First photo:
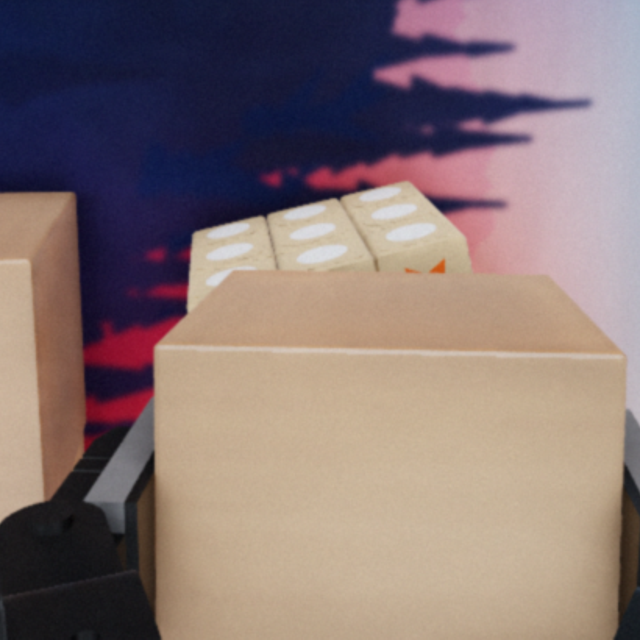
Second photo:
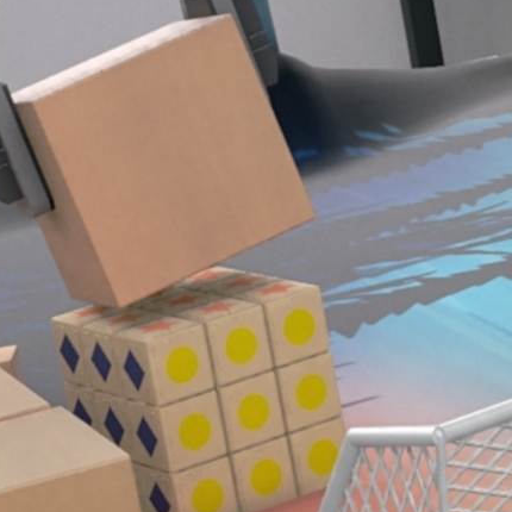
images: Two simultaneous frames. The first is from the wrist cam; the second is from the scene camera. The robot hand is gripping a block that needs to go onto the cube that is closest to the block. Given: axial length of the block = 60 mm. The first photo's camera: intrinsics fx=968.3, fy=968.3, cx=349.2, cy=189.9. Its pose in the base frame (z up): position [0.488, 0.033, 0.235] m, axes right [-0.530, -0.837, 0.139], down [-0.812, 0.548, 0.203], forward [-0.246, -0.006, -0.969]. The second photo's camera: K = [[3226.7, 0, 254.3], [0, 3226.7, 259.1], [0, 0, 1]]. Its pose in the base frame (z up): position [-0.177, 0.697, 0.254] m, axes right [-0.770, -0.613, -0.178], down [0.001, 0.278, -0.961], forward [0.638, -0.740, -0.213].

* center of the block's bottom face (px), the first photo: [387, 427]
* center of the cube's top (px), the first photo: [357, 399]
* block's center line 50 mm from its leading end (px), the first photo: [385, 544]
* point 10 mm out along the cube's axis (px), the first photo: [365, 421]
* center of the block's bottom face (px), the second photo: [191, 259]
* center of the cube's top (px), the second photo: [183, 300]
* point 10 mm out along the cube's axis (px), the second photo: [176, 265]
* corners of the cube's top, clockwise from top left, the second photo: [47, 317], [217, 264], [321, 283], [145, 340]
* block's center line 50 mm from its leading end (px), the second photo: [120, 92]
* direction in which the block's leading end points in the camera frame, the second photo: [0.39, 0.91, 0.14]
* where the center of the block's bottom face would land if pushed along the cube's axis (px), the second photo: [198, 297]
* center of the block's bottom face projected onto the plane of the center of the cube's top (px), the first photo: [378, 403]
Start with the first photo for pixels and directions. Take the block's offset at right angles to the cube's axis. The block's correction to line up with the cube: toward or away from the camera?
Toward
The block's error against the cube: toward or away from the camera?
Away
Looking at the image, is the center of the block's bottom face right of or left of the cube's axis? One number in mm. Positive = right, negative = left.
4
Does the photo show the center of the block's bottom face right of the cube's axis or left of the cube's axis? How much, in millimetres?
right, 4 mm
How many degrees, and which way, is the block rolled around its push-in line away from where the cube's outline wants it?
13° clockwise.
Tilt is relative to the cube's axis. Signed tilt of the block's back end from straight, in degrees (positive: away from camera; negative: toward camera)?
-11°
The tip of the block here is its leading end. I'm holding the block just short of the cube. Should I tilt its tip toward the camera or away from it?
Toward the camera.
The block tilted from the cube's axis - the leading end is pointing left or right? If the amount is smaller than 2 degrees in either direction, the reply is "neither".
right
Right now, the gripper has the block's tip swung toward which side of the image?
Right
